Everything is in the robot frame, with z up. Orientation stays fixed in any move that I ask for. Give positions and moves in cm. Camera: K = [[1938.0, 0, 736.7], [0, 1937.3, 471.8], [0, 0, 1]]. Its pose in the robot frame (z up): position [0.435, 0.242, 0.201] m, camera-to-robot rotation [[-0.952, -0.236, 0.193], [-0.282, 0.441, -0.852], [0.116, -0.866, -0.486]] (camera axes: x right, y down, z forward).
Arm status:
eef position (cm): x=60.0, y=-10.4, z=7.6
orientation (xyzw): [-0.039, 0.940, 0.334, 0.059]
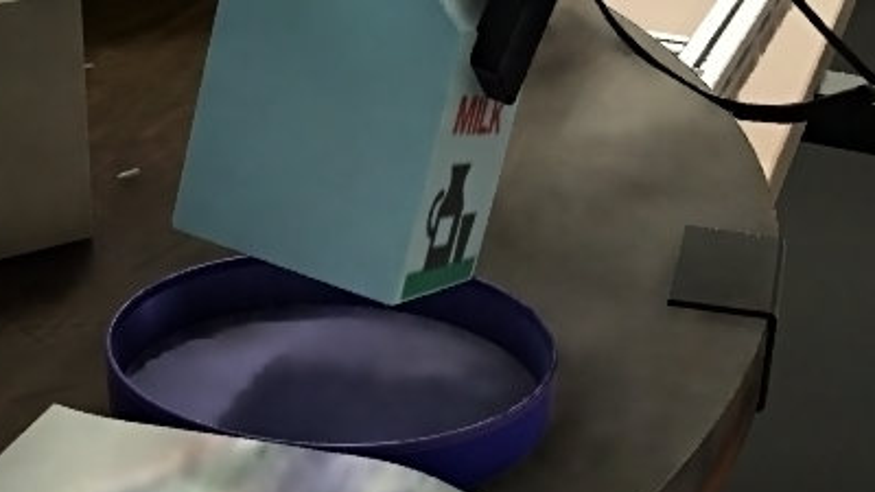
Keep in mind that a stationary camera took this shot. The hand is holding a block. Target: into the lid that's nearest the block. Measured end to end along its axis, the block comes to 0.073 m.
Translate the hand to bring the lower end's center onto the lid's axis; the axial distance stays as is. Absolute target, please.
x=59.7, y=-10.1, z=7.6
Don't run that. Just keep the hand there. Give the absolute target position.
x=60.0, y=-10.4, z=7.6
